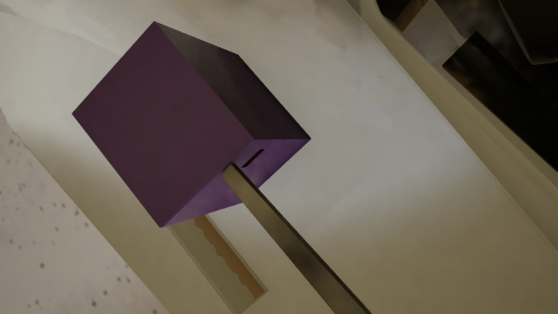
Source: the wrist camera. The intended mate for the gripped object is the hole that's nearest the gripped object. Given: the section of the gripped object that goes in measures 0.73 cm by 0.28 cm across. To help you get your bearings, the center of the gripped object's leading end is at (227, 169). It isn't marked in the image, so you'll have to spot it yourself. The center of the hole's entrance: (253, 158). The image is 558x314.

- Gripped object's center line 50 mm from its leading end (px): (328, 286)
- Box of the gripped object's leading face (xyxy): [220, 162, 235, 176]
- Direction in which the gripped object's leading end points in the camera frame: [-0.64, -0.69, 0.35]
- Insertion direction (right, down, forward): [-0.64, -0.75, 0.18]
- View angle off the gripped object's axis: 66.5°
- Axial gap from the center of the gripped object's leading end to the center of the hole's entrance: 0.0008 m
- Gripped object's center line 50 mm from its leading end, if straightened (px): (326, 289)
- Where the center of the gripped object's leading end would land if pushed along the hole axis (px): (226, 167)
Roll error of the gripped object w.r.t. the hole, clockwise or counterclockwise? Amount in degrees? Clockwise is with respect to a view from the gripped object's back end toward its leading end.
Counterclockwise, 7.0°
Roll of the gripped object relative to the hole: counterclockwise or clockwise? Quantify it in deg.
Counterclockwise, 7.0°
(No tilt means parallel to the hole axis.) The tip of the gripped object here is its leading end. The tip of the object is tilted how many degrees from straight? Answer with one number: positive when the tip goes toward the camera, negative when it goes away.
-10.6°
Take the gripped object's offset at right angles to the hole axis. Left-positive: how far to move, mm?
-9.1 mm
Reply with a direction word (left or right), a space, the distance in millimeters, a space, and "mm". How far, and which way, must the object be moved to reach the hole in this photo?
right 9.1 mm
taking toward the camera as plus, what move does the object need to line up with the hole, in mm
-15.9 mm
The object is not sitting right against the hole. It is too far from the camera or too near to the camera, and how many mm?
Too near to the camera, by 15.9 mm.
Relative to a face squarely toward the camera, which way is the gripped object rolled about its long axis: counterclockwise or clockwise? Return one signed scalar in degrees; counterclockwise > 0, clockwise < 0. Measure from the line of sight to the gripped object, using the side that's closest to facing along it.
26.5
